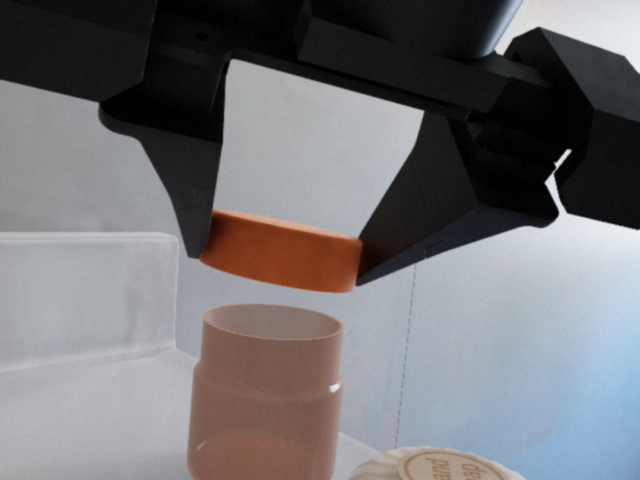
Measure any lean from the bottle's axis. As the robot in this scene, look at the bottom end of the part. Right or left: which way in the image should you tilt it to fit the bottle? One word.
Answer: right
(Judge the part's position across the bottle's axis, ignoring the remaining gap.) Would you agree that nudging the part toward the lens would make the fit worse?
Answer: No
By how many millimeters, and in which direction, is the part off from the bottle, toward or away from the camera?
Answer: 7 mm away from the camera
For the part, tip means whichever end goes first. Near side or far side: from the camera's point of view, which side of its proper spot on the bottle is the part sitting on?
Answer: Far side
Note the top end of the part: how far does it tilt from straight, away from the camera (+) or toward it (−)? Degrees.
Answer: 2.6°
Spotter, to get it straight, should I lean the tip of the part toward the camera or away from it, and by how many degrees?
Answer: Away from the camera, 2.6°
